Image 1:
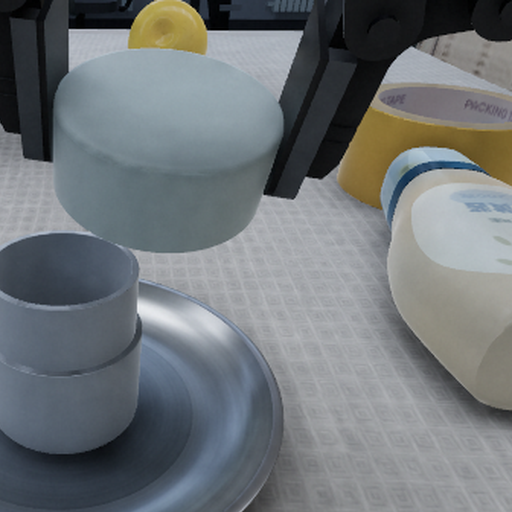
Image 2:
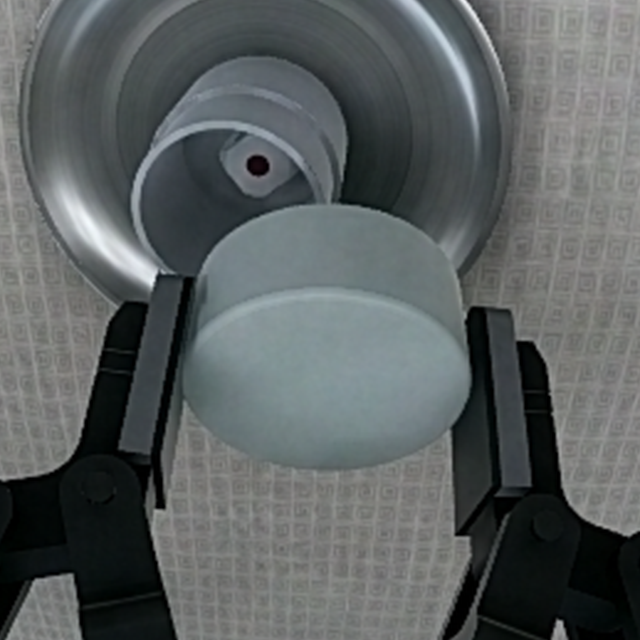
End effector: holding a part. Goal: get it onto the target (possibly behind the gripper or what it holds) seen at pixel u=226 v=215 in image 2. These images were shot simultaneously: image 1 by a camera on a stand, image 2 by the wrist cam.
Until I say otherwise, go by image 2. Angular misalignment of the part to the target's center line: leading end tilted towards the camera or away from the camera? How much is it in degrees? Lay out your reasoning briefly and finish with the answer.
Leading end at [328, 305]
20 mm back along its center line: [325, 386]
If it were straight, that would be at [319, 364]
The difference has a component of 22.2 px away from the camera
At about 4.63 px/mm, that's 22.2 / 4.63 = 4.8 mm
Its tail end leans asin(4.8 / 20) = 14° that way, so its leading end points towards the camera
So: 14° towards
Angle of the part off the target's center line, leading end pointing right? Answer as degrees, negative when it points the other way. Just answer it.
-7
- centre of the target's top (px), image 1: [61, 265]
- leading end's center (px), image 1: [155, 182]
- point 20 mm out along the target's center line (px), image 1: [59, 200]
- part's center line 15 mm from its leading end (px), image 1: [164, 129]
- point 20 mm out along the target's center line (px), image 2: [208, 256]
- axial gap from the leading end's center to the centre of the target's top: 28.1 mm
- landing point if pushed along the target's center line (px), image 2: [337, 241]
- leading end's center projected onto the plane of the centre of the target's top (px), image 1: [149, 277]
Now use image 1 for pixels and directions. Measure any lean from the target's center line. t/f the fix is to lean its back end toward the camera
false
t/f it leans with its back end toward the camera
true
